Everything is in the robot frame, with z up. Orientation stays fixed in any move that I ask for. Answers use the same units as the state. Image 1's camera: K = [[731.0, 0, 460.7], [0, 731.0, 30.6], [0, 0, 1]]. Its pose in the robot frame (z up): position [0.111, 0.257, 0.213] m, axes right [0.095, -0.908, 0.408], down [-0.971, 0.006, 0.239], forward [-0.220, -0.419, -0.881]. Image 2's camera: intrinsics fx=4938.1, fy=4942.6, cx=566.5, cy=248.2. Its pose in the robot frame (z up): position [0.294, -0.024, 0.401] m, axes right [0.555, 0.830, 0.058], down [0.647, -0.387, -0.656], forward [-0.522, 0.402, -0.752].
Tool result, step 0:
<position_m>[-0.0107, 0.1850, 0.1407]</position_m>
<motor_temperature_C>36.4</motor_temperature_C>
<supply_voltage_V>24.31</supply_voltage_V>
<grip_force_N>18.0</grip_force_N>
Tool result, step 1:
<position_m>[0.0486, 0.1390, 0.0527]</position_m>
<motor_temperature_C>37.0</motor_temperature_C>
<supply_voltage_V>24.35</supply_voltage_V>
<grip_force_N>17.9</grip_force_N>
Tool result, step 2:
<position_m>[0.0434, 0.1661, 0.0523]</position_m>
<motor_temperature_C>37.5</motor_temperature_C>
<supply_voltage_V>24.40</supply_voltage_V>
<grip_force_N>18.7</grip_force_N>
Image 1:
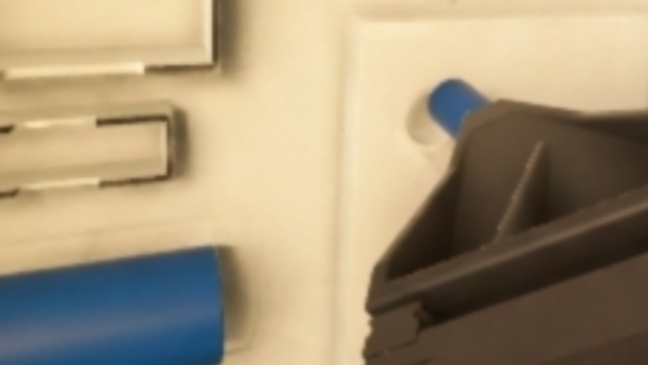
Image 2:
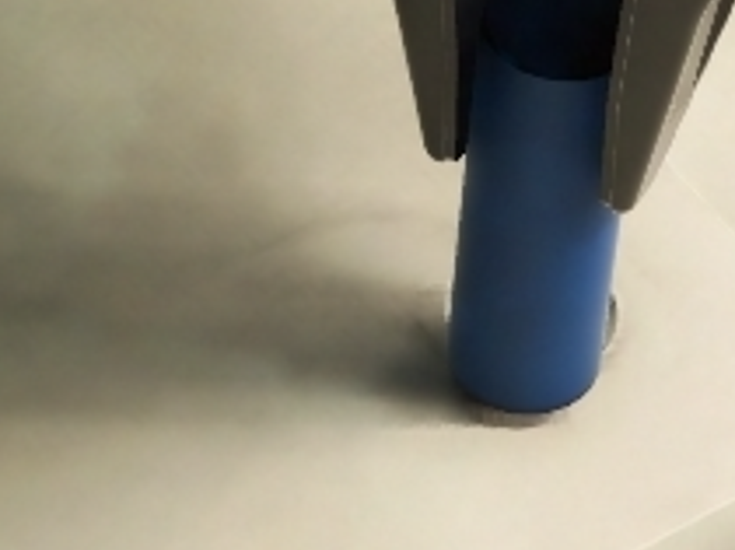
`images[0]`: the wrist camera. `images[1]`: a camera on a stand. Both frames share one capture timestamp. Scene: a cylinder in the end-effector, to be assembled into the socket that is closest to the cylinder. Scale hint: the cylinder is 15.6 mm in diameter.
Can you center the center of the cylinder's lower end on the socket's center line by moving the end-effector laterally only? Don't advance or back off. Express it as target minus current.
[-0.0058, 0.0049, 0.0000]
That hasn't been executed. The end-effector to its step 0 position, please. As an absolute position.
[-0.0107, 0.1850, 0.1407]
